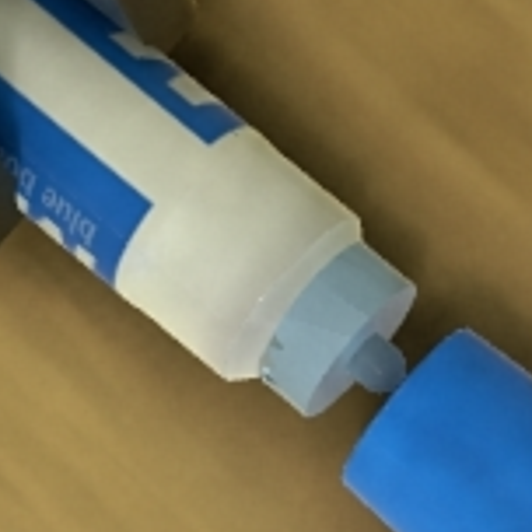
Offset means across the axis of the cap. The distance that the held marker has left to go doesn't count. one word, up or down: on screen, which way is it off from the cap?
up
